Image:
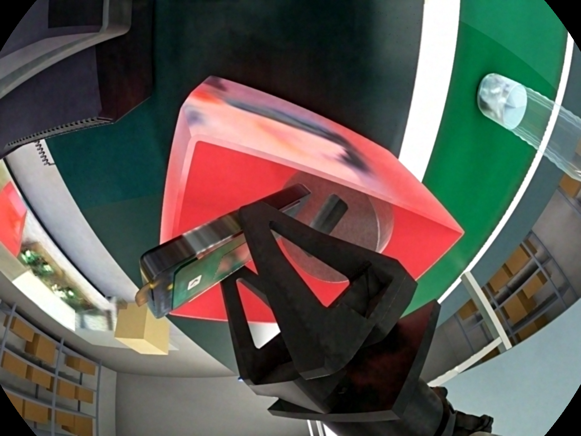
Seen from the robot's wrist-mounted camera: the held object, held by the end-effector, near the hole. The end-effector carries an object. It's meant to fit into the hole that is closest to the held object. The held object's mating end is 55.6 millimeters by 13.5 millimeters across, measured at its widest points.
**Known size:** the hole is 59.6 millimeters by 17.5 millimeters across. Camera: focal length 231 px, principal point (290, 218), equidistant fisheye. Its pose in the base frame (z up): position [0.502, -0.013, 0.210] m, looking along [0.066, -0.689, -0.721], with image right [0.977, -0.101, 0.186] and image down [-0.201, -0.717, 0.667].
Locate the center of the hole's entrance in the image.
(320, 227)

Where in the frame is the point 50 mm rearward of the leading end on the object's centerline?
(240, 240)

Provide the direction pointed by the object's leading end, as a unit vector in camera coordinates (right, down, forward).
[0.57, -0.34, 0.75]

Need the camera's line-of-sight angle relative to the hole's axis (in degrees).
36°

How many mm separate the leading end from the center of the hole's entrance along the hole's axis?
18.9 mm

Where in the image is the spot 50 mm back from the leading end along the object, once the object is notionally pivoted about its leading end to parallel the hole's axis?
(235, 231)

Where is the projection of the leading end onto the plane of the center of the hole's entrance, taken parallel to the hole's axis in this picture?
(305, 207)

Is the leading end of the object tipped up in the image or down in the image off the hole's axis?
up

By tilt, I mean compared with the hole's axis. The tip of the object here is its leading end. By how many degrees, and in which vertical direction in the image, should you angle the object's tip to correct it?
7° down

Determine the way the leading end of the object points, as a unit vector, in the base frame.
[0.67, -0.33, -0.66]

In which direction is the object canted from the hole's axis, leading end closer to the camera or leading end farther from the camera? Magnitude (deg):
farther, 1°

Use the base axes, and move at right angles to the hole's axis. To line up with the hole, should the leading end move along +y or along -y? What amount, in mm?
-y, 9.0 mm

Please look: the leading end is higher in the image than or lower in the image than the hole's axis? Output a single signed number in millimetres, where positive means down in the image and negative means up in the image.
-19.2

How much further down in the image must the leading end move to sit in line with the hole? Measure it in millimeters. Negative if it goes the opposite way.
19.2

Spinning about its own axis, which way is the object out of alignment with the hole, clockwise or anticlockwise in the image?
It's out clockwise.

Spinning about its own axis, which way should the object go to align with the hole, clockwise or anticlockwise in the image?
It should go anticlockwise.

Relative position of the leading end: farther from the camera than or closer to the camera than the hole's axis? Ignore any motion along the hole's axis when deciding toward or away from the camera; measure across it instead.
farther

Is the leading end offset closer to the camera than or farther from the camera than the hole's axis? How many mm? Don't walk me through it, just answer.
farther, 6.6 mm

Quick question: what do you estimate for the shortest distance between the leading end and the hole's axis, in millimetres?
20.3 mm
